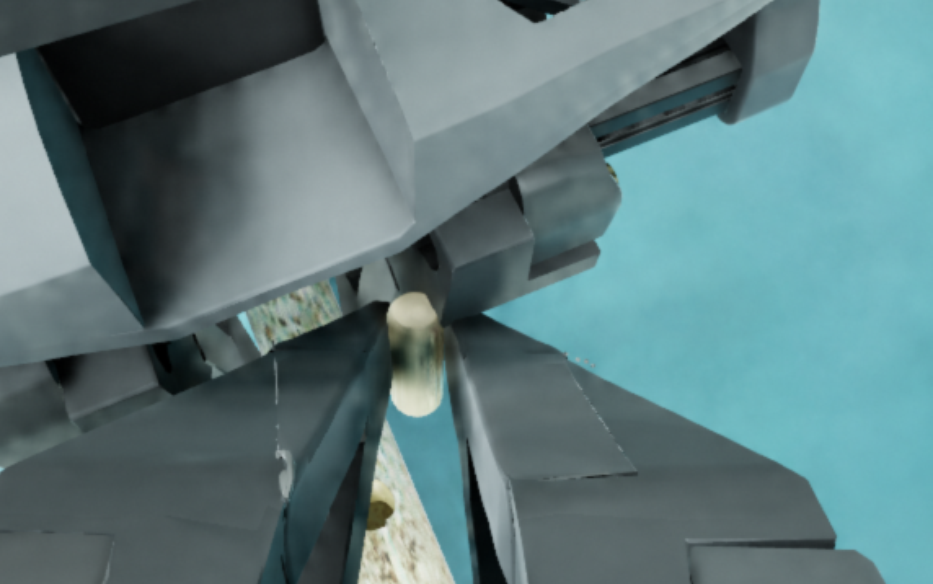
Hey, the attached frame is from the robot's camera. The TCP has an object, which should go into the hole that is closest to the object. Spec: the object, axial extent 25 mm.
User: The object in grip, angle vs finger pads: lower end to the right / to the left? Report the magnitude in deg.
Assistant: 0 degrees
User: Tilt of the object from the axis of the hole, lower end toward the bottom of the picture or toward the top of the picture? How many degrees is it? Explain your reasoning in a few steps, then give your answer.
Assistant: Lower end at (416, 400)
20 mm back along its center line: (415, 327)
If it were straight, that would be at (413, 359)
The difference has a component of 33.1 px toward the top of the picture
At about 6.79 px/mm, that's 33.1 / 6.79 = 4.9 mm
Its upper end leans asin(4.9 / 20) = 14° that way, so its lower end points toward the bottom of the picture
So: 14 degrees down
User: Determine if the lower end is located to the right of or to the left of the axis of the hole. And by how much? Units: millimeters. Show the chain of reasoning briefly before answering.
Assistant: Lower end at (416, 400), hole at (371, 504)
Gap along the axis ≈ 15.3 mm
Pushed straight in, it lands at (419, 425)
Its miss has a component of 46.9 px to the right
Scale that way ≈ 6.05 px/mm
Offset = 46.9 / 6.05 = 7.8 mm
So: 7.8 mm right
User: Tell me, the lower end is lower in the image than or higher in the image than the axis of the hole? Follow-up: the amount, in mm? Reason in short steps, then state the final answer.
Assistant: Lower end at (416, 400), hole at (371, 504)
Gap along the axis ≈ 15.3 mm
Pushed straight in, it lands at (419, 425)
Its miss has a component of 79.0 px toward the top of the picture
Scale that way ≈ 5.95 px/mm
Offset = 79.0 / 5.95 = 13.3 mm
So: 13.3 mm higher
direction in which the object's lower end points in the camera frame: [-0.01, 0.57, 0.82]
